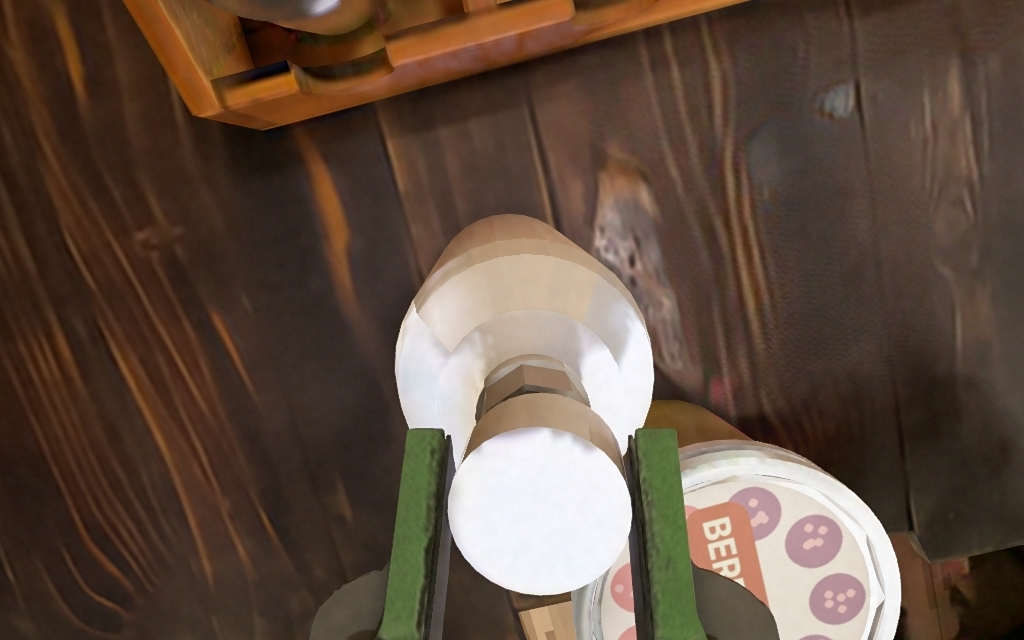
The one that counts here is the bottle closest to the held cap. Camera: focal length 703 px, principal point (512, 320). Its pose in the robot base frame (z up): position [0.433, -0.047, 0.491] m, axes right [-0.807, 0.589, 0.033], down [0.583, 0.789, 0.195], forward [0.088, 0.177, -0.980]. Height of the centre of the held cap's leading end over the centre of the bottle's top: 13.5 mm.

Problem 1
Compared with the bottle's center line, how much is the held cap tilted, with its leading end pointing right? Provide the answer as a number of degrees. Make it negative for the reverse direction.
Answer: 6
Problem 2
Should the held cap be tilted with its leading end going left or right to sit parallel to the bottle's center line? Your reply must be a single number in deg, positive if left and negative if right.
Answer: 6
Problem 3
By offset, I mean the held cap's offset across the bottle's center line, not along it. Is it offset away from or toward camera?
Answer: Away
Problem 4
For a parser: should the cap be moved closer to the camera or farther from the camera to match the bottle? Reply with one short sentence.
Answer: It should be moved closer to the camera.
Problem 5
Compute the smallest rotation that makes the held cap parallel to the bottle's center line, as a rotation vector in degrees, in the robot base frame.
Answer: [-2, -6, 0]
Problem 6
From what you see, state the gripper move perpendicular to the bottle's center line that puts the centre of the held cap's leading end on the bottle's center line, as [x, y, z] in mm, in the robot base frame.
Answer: [-0.5, -0.4, 0.0]
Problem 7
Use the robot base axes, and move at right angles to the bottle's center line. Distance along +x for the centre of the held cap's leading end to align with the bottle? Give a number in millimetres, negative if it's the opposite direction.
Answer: -0.5
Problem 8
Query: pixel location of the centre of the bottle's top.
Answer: (538, 442)
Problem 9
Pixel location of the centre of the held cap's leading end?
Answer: (542, 469)
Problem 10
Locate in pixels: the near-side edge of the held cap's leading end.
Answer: (527, 393)
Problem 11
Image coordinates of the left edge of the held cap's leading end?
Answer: (463, 480)
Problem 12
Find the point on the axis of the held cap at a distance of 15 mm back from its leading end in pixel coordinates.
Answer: (539, 504)
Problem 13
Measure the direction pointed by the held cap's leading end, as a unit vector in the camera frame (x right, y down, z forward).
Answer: [0.08, -0.22, 0.97]
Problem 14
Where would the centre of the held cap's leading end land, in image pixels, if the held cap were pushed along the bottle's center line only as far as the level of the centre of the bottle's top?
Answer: (537, 445)
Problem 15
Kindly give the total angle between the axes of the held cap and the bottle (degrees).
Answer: 6
